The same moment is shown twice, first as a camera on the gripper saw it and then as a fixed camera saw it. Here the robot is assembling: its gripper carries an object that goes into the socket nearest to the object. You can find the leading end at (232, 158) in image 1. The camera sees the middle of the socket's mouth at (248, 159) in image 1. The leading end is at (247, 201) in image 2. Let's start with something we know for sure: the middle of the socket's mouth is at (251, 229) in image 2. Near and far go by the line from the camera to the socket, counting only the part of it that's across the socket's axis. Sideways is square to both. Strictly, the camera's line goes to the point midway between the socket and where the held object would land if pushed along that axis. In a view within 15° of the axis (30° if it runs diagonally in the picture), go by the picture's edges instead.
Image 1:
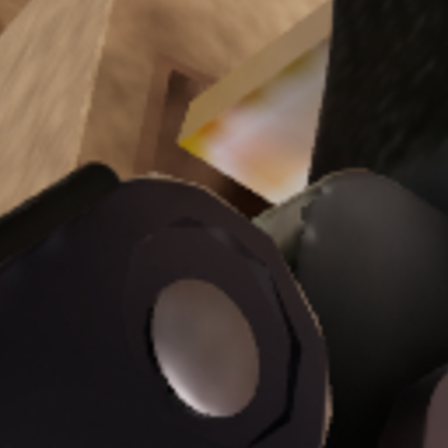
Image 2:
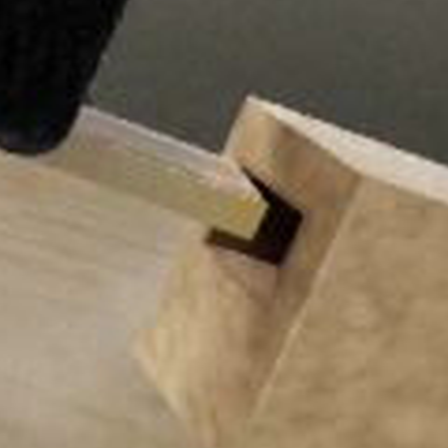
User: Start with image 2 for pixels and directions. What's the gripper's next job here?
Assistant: Swing the object's back end 7 degrees nearer to the camera, pivoting on its leading end. Twist it 9 degrees anticlockwise, as seen from its back end. Move the object 3 mm toward the bottom of the picture and 4 mm further from the camera. Then guide it straight in.
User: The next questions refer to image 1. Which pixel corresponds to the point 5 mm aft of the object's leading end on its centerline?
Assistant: (275, 128)
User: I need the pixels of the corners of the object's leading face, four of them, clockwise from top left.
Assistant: (190, 101), (287, 171), (274, 216), (175, 145)
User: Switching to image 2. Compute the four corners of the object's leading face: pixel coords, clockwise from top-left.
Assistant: (245, 164), (269, 205), (250, 240), (227, 197)
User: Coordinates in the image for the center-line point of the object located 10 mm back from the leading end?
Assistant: (159, 168)
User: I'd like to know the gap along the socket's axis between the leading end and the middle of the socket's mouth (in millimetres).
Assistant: 4
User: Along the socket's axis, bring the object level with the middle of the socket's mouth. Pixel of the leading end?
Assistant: (278, 211)
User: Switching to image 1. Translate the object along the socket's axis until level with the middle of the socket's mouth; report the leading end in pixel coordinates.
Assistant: (207, 182)
